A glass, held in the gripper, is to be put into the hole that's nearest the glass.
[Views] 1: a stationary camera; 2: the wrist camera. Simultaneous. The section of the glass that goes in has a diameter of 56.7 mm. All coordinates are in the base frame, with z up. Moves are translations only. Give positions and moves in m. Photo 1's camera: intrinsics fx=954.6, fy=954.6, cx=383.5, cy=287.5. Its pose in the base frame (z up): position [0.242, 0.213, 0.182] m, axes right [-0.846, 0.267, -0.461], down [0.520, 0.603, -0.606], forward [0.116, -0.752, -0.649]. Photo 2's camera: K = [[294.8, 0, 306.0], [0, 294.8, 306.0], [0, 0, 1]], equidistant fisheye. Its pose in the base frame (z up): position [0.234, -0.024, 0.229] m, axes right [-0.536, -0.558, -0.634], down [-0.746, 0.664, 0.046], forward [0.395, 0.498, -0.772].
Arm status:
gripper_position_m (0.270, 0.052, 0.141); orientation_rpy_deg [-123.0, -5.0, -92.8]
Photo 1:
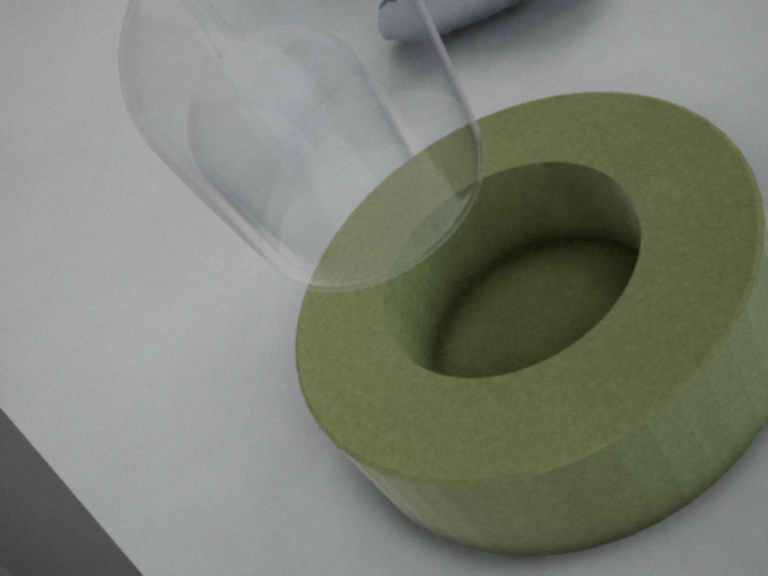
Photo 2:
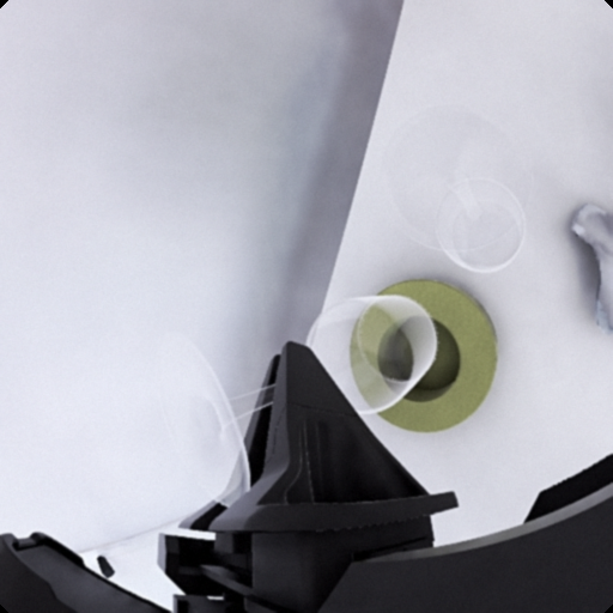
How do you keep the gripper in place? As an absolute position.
(0.270, 0.052, 0.141)
